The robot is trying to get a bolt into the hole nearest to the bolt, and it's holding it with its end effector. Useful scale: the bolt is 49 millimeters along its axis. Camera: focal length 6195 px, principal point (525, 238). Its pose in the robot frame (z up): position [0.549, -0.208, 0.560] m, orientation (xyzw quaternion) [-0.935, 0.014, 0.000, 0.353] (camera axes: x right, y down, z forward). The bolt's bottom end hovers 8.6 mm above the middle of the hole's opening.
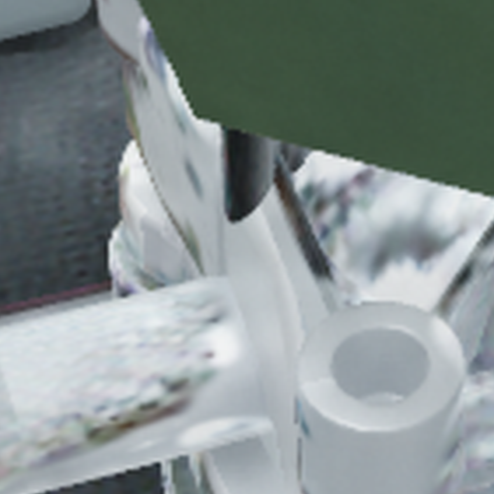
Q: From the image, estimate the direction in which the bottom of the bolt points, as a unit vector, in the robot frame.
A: [-0.04, 0.12, -0.99]

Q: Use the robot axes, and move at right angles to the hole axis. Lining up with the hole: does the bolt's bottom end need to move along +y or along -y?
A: -y

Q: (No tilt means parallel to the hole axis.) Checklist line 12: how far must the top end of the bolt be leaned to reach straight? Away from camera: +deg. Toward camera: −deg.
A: 7°

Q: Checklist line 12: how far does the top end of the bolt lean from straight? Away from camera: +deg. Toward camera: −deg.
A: -7°

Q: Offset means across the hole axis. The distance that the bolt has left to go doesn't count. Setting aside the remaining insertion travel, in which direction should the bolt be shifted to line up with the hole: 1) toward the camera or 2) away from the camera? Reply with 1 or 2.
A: 1

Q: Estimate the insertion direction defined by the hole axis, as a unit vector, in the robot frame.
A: [0.00, 0.00, -1.00]
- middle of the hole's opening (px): (380, 363)
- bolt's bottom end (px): (249, 196)
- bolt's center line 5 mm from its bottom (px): (248, 154)
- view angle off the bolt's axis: 35°
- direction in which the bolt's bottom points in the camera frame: [-0.03, 0.56, 0.82]
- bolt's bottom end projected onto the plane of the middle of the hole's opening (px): (254, 280)
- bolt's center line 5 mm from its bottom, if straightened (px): (246, 146)
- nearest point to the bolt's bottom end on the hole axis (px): (376, 280)
